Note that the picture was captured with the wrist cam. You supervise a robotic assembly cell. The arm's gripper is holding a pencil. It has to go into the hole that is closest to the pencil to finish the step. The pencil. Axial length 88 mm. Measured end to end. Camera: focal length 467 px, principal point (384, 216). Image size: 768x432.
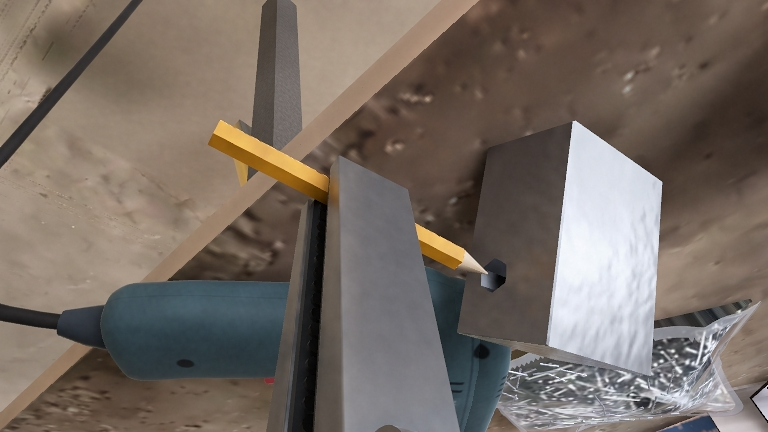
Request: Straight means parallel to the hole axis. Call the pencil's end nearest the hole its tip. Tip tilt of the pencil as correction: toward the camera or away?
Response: As correction, the tip should be tilted 9° away from the camera.
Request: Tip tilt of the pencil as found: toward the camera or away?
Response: As found, the tip is tilted 9° toward the camera.
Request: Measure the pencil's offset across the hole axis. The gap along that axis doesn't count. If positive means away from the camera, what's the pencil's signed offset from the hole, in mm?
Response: -1.6 mm
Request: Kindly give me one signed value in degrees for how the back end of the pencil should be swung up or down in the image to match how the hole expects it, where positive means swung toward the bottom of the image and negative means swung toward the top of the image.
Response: +6°
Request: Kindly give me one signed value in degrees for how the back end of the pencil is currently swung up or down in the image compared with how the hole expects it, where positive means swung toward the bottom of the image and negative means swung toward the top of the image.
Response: -6°
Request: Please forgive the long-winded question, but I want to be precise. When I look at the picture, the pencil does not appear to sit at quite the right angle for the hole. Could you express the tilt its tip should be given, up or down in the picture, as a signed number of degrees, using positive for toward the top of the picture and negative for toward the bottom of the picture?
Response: +6°
